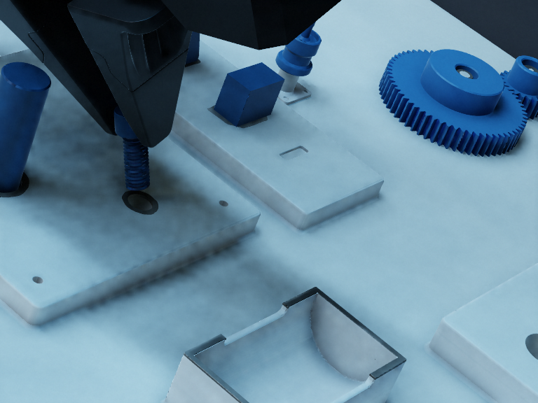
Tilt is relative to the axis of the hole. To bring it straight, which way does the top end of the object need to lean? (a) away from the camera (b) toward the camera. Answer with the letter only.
b
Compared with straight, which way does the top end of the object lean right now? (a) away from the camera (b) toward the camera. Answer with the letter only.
a
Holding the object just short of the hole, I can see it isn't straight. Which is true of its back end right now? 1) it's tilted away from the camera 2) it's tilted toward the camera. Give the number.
1
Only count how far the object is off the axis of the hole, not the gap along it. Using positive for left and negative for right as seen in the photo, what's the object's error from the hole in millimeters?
+2.8 mm
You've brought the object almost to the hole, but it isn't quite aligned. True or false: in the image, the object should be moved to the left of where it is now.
False
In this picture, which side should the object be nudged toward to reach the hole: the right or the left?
It should be nudged toward the right.
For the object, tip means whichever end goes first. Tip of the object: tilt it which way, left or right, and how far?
20° to the left
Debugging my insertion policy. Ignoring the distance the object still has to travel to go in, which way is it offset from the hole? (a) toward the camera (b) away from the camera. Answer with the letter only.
b
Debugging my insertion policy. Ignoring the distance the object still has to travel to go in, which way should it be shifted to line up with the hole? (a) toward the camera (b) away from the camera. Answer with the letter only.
a
